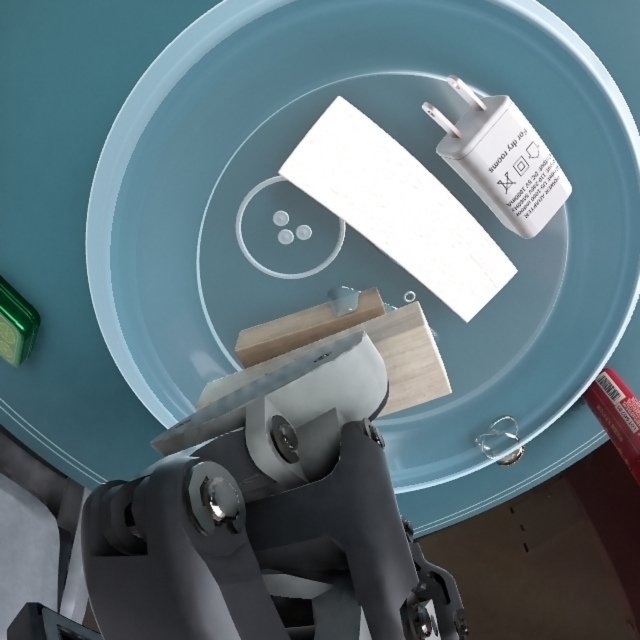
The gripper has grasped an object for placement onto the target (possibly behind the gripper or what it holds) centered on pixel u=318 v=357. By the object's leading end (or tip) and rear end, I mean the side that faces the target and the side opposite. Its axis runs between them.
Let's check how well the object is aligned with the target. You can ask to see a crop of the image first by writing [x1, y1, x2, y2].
[100, 180, 450, 530]
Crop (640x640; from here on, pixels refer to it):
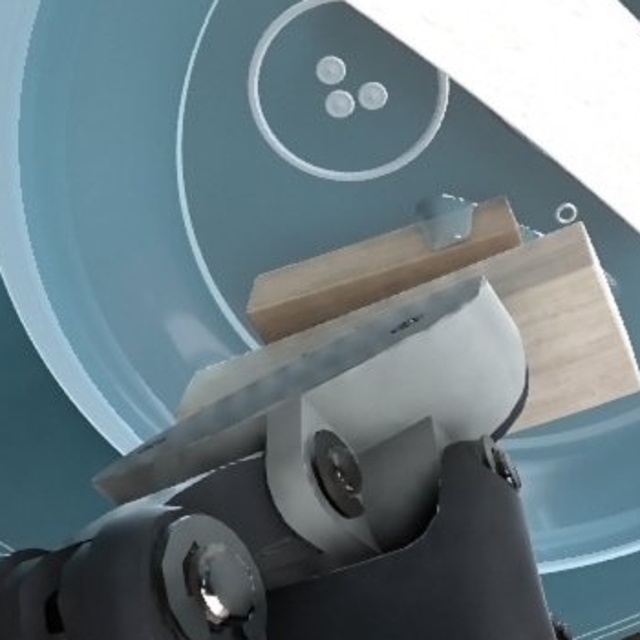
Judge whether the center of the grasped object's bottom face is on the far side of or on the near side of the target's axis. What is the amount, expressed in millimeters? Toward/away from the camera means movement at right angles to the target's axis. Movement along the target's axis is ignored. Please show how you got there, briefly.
Leading end at (396, 361), target at (399, 325)
Gap along the axis ≈ 8.4 mm
Pushed straight on, it lands at (395, 335)
Its miss has a component of 9.8 px to the far side
Scale that way ≈ 3.57 px/mm
Offset = 9.8 / 3.57 = 2.7 mm
Final answer: Far side, 2.7 mm
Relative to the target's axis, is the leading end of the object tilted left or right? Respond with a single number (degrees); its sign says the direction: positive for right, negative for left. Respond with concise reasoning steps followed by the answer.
Leading end at (396, 361)
10 mm back along its center line: (390, 395)
If it were straight, that would be at (398, 396)
The difference has a component of 7.6 px left
At about 5.2 px/mm, that's 7.6 / 5.2 = 1.5 mm
Its rear end leans asin(1.5 / 10) = 9° that way, so its leading end points right
Final answer: 9
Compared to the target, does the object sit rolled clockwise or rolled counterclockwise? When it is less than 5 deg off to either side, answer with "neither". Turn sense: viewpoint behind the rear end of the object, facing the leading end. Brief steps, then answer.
Across its leading end, its midline runs from (234, 414) to (607, 283)
Matched to the target, that would run from (216, 392) to (616, 314)
So it's rolled about 10° counterclockwise
Final answer: Counterclockwise
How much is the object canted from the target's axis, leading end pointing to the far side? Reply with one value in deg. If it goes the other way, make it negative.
1
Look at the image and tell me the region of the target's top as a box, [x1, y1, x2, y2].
[242, 225, 548, 403]
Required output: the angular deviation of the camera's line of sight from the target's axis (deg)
39 deg
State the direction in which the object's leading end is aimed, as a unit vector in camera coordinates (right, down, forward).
[0.11, -0.52, 0.85]
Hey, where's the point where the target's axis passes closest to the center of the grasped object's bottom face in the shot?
(400, 351)
